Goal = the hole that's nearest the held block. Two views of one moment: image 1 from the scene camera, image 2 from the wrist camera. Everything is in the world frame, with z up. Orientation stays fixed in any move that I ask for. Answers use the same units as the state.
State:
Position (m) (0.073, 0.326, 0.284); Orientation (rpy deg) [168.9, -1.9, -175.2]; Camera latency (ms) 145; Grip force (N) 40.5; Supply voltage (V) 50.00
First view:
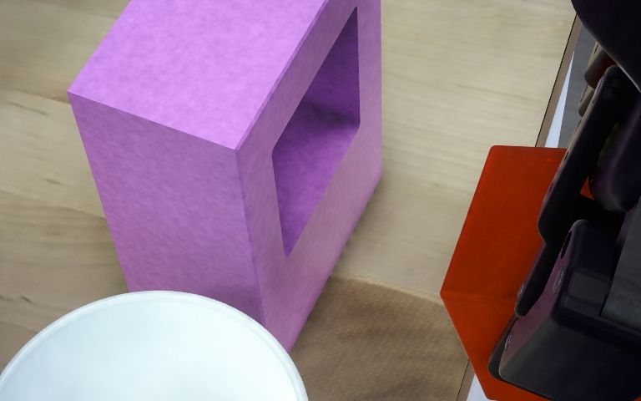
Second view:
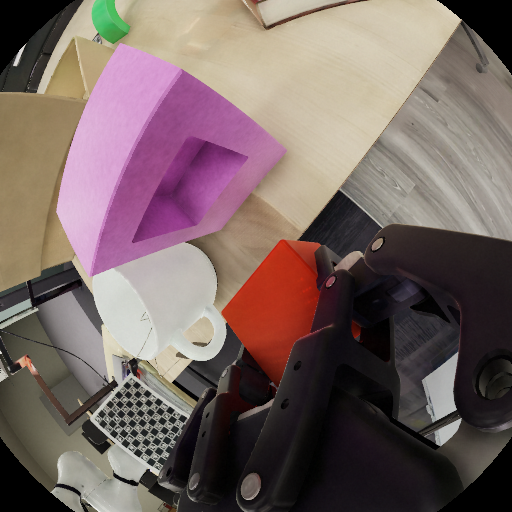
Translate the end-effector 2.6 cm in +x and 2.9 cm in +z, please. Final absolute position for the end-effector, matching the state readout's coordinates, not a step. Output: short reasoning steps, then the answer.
Now at (0.073, 0.326, 0.284)
Move by (0.026, 0.000, 0.029)
x: 0.073 + 0.026 = 0.099
y: 0.326 + 0.000 = 0.326
z: 0.284 + 0.029 = 0.313
Answer: (0.099, 0.326, 0.313)
